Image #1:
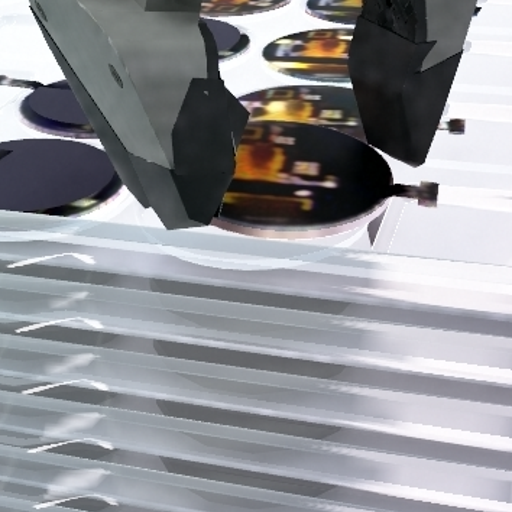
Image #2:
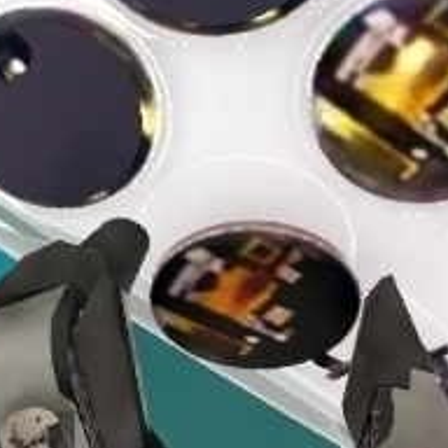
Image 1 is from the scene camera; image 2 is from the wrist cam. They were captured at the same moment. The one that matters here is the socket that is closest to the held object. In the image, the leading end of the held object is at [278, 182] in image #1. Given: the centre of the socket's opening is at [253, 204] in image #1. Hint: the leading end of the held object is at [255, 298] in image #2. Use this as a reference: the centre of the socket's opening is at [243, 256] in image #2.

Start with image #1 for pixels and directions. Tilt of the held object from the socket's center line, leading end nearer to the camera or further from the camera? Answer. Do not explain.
Further
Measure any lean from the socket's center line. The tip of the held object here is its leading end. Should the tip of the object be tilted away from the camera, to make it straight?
No
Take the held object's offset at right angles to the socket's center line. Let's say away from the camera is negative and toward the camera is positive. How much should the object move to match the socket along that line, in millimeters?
-4.1 mm
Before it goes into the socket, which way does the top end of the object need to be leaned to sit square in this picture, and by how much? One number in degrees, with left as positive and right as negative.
3°
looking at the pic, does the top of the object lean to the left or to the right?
right
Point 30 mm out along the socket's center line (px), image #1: [251, 67]
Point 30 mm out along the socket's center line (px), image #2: [235, 359]
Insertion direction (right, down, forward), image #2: [0.07, -0.67, 0.74]
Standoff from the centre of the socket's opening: 6.7 mm
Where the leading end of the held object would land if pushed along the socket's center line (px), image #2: [256, 278]
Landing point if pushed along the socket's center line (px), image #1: [278, 212]
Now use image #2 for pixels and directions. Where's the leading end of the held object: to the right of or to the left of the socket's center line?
Right
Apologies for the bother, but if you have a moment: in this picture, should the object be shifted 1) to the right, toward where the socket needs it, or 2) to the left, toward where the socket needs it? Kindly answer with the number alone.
2
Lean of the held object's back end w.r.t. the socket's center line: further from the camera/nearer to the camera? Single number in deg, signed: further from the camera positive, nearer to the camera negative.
6
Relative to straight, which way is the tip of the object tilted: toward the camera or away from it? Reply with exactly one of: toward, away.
toward
